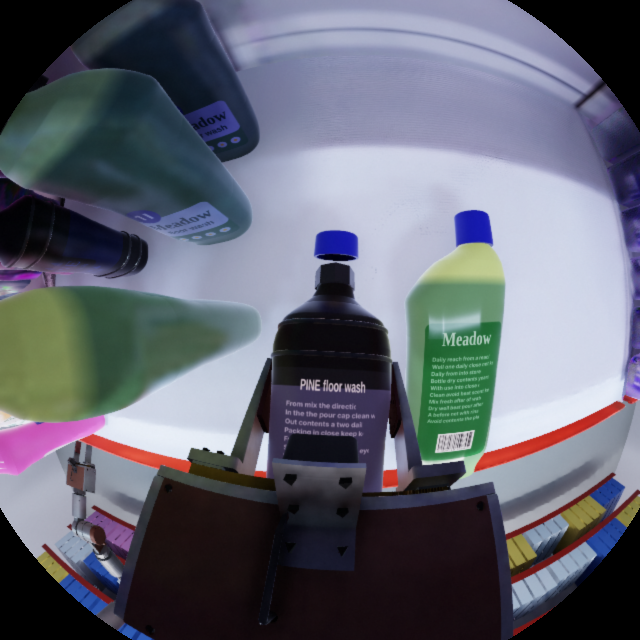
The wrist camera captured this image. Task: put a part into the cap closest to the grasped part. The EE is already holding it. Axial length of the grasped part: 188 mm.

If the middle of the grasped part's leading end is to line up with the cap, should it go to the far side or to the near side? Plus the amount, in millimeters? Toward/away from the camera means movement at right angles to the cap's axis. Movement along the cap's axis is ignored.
Can't tell exactly from this view: somewhere between 10.0 mm to the near side and 9.0 mm to the far side. I'd look again from closer, or from another side.
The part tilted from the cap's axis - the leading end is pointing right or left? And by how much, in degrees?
0 deg
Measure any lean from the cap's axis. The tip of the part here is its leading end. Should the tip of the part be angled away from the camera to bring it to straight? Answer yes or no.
no
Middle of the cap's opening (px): (336, 257)
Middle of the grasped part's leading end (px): (335, 272)
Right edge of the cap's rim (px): (355, 258)
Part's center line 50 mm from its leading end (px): (332, 341)
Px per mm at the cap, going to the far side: 0.2
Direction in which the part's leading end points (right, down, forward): [0.06, -0.95, 0.32]
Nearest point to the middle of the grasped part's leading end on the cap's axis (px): (335, 273)
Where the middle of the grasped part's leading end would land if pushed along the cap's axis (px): (335, 256)
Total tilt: 23 deg
